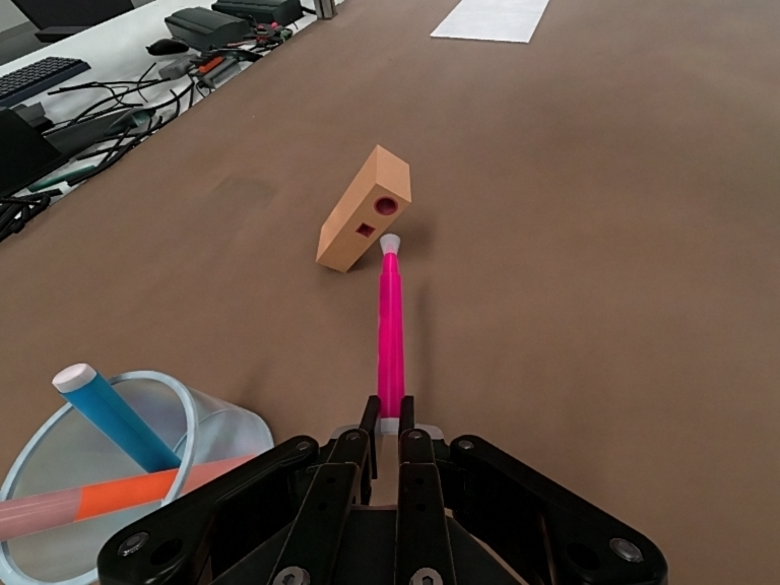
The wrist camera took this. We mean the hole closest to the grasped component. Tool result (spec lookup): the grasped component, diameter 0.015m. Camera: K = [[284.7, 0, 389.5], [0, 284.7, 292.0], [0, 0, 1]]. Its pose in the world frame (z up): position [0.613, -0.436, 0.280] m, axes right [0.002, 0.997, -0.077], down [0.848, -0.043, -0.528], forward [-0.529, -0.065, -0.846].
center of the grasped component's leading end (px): (390, 239)
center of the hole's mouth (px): (385, 206)
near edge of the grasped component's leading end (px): (390, 232)
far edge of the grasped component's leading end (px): (390, 245)
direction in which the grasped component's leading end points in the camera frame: [0.00, -0.85, 0.52]
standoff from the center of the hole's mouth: 33.5 mm
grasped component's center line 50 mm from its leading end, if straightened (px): (390, 296)
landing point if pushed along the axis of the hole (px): (390, 207)
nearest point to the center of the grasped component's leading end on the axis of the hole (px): (385, 237)

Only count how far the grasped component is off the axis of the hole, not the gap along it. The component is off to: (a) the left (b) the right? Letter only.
b

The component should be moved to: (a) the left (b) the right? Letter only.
a

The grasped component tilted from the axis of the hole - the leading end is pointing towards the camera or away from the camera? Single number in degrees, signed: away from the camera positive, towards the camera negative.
-1

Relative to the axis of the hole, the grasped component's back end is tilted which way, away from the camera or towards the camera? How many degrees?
away, 1 deg

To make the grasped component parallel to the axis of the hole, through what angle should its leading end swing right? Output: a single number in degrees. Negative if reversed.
0

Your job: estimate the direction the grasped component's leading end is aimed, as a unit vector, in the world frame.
[-1.00, 0.00, 0.01]

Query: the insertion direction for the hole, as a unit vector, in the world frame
[-1.00, 0.00, 0.00]

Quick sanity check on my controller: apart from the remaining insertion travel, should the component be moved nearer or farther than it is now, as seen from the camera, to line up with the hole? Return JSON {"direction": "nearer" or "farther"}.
{"direction": "nearer"}

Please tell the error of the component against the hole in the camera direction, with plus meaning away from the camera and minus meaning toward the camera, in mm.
+1.6 mm

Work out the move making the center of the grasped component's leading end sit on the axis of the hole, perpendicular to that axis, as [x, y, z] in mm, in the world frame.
[0.0, -3.1, 1.8]
